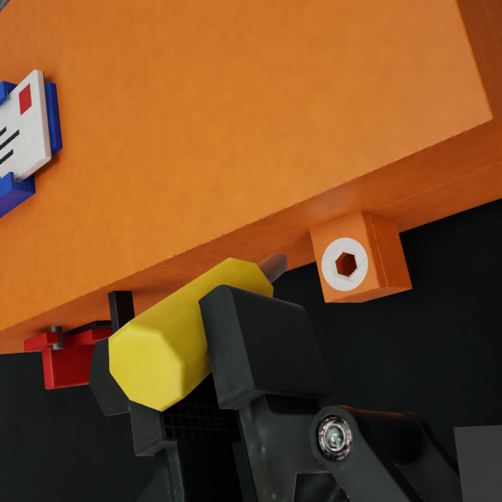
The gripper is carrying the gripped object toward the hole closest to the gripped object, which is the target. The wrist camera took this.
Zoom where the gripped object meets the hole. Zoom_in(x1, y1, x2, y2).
zoom_in(150, 140, 400, 390)
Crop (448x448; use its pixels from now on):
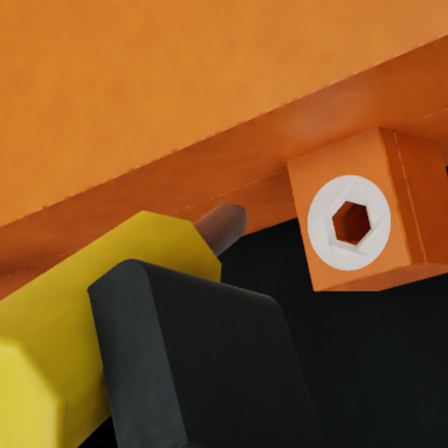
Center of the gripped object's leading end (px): (240, 212)
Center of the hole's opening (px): (347, 222)
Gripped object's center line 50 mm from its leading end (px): (26, 380)
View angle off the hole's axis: 31°
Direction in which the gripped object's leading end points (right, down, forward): [0.43, -0.29, 0.86]
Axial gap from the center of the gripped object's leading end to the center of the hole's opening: 30.6 mm
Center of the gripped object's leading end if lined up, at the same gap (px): (228, 211)
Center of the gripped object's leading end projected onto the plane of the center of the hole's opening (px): (358, 224)

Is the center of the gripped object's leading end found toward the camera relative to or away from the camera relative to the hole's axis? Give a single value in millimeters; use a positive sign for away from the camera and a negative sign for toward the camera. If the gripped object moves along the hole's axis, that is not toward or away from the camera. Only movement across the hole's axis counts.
-1.9

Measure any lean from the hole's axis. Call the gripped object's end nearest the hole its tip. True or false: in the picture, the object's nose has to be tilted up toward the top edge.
False

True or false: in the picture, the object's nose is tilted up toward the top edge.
True

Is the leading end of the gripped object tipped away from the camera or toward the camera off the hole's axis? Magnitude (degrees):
Away, 16°

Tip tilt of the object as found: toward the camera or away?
As found, the tip is tilted 16° away from the camera.
